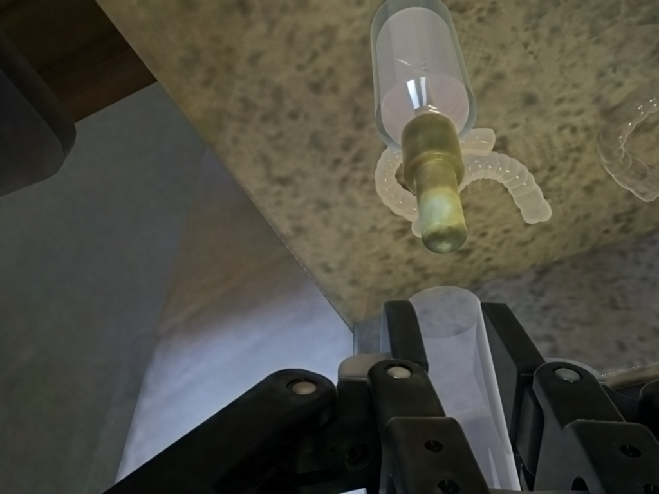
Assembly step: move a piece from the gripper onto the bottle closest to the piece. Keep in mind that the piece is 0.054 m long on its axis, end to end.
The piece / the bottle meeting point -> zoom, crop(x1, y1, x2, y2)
crop(320, 174, 640, 494)
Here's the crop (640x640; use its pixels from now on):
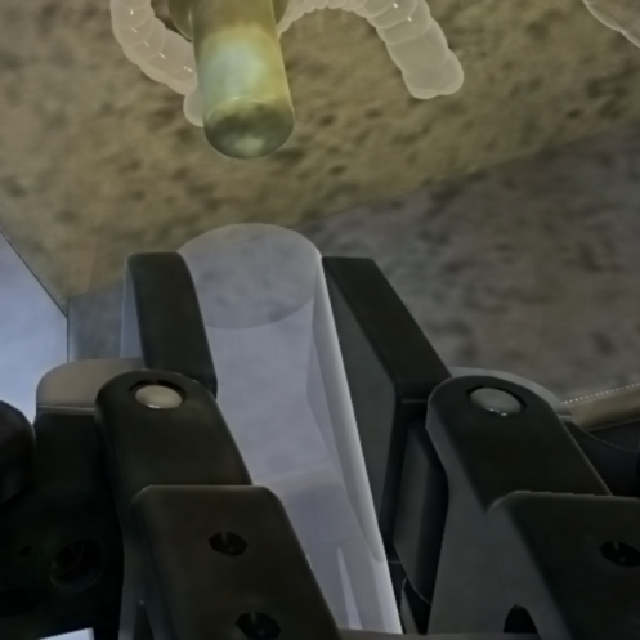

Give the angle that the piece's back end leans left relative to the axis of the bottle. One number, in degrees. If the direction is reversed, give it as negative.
-1.4

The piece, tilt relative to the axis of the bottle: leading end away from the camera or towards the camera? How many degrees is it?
0.8° away

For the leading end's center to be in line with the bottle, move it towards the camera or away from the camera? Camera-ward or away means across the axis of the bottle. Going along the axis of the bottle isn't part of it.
towards

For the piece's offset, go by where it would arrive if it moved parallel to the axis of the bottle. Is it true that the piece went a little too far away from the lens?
Yes
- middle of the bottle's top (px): (250, 131)
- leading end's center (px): (242, 278)
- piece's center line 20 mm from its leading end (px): (263, 402)
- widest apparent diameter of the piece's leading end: 163 px
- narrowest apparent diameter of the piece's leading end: 104 px
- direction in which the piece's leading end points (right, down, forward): [0.01, -0.67, 0.74]
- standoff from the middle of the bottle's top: 15 mm
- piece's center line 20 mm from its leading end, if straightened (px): (259, 404)
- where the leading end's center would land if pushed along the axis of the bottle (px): (232, 198)
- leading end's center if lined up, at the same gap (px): (262, 211)
